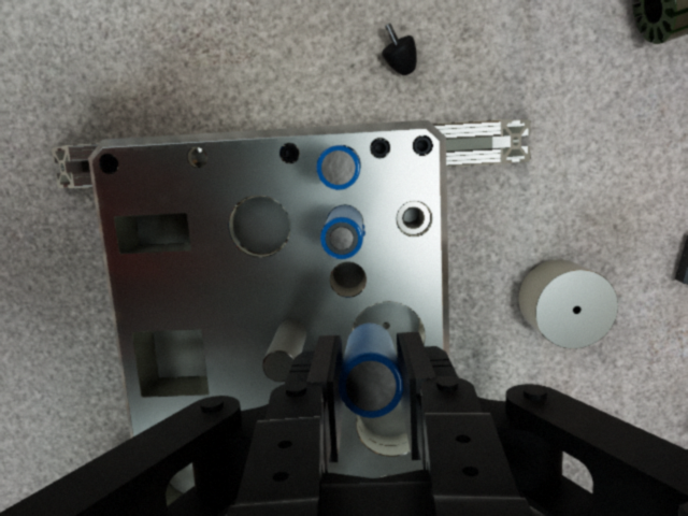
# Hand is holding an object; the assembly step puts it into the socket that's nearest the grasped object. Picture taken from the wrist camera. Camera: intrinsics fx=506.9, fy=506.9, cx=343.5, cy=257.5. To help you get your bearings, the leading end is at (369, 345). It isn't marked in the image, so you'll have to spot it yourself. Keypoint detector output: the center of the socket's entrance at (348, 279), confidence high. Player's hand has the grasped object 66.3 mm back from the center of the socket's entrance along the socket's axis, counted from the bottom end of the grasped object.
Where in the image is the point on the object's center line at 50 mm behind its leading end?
(370, 374)

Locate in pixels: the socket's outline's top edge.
(348, 262)

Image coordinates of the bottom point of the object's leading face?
(369, 368)

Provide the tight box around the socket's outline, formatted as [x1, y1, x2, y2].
[330, 262, 365, 296]

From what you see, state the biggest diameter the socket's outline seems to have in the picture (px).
35 px

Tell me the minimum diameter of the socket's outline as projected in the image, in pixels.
34 px

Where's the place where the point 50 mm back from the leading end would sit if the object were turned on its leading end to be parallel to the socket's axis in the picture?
(374, 405)

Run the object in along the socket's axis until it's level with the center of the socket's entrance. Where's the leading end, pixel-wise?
(366, 299)

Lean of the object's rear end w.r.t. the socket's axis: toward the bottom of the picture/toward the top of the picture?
up

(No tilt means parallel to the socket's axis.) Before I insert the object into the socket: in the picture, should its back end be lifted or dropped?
Dropped

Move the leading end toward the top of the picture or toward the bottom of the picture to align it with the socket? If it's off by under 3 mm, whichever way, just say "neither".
up

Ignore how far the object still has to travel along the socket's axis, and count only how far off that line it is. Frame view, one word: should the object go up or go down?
up

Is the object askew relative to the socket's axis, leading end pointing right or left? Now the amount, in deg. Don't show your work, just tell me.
right, 1°

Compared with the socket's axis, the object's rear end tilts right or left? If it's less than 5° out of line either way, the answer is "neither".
neither
